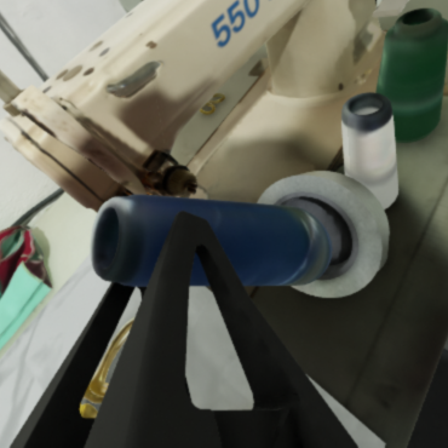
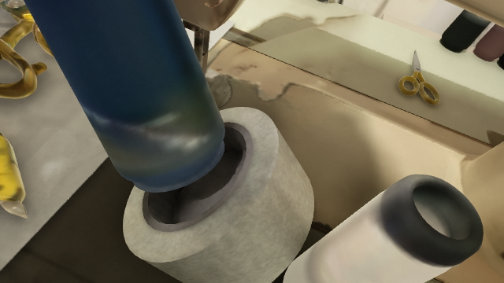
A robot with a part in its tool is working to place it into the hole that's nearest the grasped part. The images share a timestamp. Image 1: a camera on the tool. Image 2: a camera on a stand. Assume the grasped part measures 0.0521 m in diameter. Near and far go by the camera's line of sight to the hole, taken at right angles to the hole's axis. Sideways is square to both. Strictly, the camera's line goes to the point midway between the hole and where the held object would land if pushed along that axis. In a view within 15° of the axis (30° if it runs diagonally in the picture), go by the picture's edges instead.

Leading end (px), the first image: [298, 244]
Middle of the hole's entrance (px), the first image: [307, 235]
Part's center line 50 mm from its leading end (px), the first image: [256, 242]
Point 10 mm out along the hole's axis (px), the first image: [302, 238]
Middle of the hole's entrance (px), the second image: [195, 169]
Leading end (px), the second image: [178, 158]
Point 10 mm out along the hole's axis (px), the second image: [182, 157]
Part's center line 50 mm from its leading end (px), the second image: [131, 58]
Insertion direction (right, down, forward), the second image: [0.48, 0.65, 0.59]
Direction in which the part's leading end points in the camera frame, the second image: [0.23, 0.81, 0.54]
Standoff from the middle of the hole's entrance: 7.3 mm
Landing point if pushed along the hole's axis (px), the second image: [188, 167]
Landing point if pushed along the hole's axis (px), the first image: [301, 241]
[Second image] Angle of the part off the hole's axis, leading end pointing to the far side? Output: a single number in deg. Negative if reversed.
+3
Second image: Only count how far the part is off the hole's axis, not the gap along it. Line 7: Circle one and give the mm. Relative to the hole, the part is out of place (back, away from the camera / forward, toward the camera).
Back, away from the camera, 6.5 mm
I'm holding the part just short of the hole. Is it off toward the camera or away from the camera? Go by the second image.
It's off away from the camera.
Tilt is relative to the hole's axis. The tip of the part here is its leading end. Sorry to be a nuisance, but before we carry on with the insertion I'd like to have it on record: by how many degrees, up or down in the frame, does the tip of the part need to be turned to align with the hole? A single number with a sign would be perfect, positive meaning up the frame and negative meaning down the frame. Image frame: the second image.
+17°
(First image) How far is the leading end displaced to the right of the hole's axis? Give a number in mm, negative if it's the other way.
-3.6
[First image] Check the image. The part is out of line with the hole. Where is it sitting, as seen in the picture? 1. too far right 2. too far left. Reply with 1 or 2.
2
